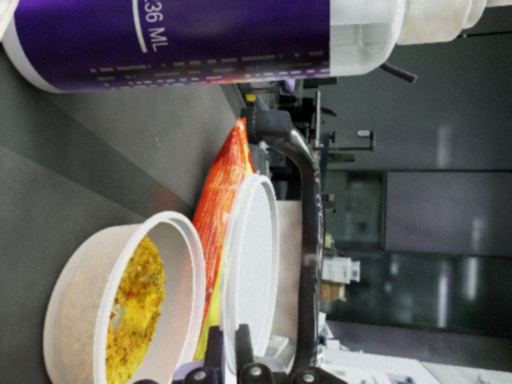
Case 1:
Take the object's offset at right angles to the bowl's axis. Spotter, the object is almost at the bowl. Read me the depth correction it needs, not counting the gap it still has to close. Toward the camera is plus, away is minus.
+23 mm
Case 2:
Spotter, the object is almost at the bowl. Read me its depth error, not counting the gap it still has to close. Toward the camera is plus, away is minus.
-23 mm
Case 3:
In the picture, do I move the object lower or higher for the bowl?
Move it lower in the picture.
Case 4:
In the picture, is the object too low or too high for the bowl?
It's too high in the picture.
